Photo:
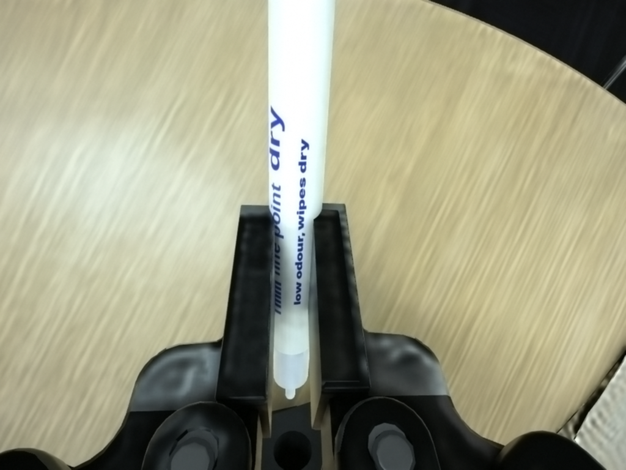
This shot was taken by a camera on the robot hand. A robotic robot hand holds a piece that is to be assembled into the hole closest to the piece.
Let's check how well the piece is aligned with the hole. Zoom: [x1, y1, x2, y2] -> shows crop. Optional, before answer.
[180, 250, 400, 470]
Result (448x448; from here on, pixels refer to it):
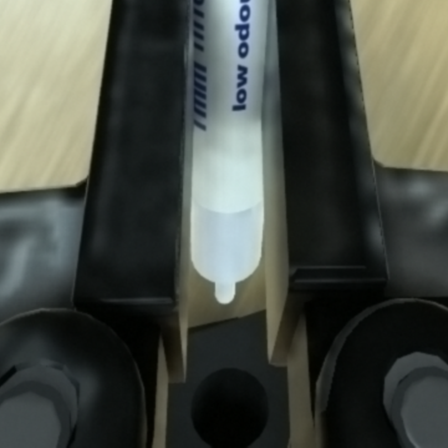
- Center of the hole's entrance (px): [230, 407]
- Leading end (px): [224, 299]
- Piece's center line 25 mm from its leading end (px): [228, 178]
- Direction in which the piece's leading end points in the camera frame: [-0.05, 0.85, 0.52]
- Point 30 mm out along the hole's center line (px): [237, 297]
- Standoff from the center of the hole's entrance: 2.55 cm
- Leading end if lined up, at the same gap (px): [236, 315]
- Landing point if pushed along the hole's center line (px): [220, 391]
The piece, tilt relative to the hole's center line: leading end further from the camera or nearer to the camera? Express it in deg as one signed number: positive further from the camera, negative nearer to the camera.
-1
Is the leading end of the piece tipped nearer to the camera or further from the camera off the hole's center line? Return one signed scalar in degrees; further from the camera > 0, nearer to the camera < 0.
-1
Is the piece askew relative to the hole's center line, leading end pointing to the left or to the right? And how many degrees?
1 degree right
